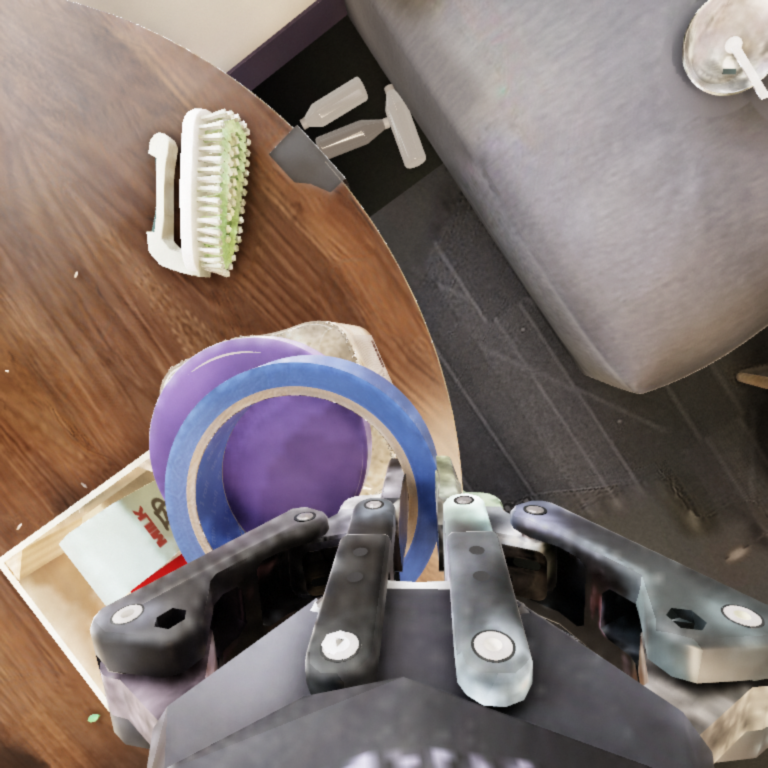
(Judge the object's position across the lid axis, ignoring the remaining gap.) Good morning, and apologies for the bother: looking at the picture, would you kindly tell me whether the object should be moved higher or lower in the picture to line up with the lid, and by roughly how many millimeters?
Higher, by 9.1 mm
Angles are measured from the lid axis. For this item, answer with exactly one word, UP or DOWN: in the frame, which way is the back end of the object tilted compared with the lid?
DOWN
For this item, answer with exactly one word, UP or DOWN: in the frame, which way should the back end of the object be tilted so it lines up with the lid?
UP
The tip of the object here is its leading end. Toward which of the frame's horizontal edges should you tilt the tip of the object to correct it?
Toward the bottom edge
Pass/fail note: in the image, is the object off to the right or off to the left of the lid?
Off to the right
